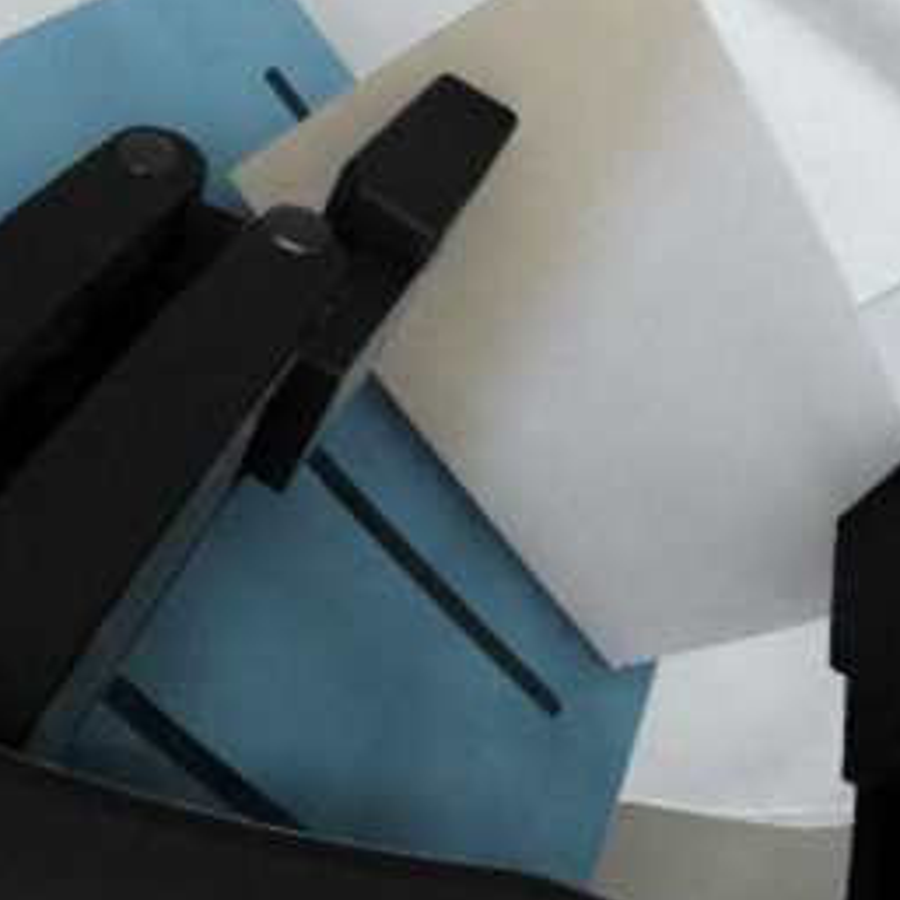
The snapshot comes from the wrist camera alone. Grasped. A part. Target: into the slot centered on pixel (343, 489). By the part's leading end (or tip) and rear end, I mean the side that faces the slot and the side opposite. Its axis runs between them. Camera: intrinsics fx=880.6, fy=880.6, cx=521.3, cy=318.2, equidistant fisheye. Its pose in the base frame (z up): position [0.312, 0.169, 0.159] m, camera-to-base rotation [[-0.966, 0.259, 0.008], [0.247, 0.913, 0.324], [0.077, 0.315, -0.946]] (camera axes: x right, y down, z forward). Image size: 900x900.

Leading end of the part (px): (444, 460)
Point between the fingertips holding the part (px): (698, 349)
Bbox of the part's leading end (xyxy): [228, 174, 612, 667]
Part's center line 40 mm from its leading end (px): (804, 326)
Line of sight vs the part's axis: 55°
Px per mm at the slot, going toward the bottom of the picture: 10.2
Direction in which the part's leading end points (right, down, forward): [-0.82, 0.36, 0.46]
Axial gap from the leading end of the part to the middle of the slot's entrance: 3.2 mm
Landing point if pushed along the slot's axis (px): (423, 467)
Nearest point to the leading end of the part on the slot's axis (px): (364, 481)
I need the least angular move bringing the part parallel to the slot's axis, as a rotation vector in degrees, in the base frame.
[-1, 6, 3]
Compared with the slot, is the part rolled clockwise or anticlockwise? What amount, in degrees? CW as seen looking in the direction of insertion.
Anticlockwise, 1°
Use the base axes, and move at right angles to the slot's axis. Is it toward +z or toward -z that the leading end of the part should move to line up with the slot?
+z
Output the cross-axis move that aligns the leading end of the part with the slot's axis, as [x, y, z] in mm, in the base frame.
[6.7, -4.3, 8.9]
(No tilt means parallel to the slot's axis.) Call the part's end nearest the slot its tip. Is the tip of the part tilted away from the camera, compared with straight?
No
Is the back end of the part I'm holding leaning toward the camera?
No.
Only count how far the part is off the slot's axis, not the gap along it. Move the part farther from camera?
No
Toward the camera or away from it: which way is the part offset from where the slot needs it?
Away
